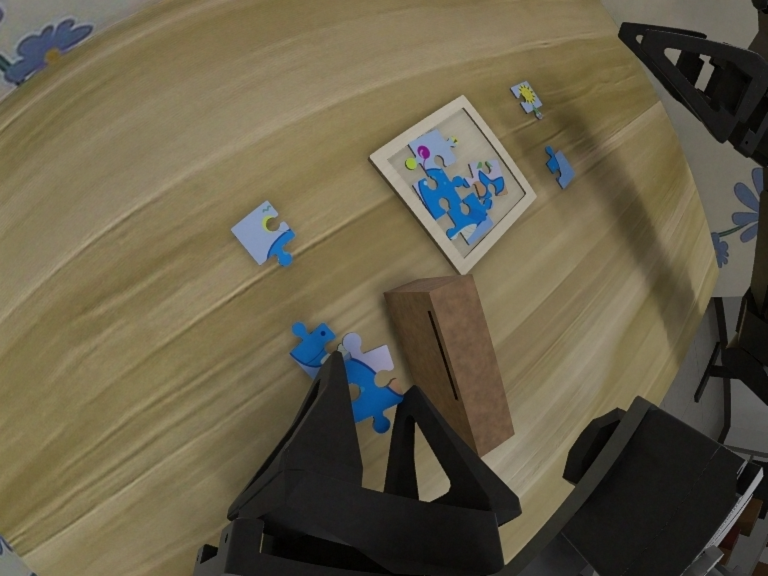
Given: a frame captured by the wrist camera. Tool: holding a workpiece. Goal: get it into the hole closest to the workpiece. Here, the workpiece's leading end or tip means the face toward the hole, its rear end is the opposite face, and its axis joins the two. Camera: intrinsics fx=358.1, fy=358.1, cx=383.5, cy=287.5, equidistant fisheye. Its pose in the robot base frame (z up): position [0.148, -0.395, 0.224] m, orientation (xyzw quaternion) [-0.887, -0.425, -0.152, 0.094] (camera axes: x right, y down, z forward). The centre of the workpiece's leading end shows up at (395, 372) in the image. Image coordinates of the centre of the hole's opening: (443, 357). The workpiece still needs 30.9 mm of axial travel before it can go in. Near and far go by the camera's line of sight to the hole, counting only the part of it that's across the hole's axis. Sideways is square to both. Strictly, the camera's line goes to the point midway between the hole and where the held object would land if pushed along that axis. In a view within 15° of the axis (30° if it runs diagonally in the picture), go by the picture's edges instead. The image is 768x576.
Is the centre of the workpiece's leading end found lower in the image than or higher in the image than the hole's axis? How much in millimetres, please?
4.1 mm higher
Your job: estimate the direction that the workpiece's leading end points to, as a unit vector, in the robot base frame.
[0.34, 0.94, 0.00]
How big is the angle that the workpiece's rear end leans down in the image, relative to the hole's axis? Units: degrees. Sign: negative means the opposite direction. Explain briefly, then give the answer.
Leading end at (395, 372)
20 mm back along its center line: (357, 389)
If it were straight, that would be at (357, 390)
The difference has a component of 0.7 px up in the image
At about 2.14 px/mm, that's 0.7 / 2.14 = 0.3 mm
Its rear end leans asin(0.3 / 20) = 1° that way, so its leading end points down in the image
So: -1
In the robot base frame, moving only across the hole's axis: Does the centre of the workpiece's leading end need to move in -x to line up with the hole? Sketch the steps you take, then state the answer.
Move down in the image ≈ 4.1 mm, along [0.89, -0.30, 0.34]
Move away from the camera ≈ 10.2 mm, along [0.32, -0.11, -0.94]
x: 4.1 × 0.89 + 10.2 × 0.32 = 6.9 mm
So: no
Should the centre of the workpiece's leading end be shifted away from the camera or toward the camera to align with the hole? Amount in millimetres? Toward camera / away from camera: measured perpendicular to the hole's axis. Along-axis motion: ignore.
10.2 mm away
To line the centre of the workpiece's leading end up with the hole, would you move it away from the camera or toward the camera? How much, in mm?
10.2 mm away
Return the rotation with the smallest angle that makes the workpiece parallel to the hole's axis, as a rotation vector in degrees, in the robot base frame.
[0, 0, 1]
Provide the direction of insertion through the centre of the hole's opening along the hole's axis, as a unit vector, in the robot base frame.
[0.32, 0.95, 0.00]
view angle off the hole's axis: 66 degrees
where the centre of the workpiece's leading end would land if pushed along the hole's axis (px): (447, 347)
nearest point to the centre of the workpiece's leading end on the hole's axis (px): (393, 382)
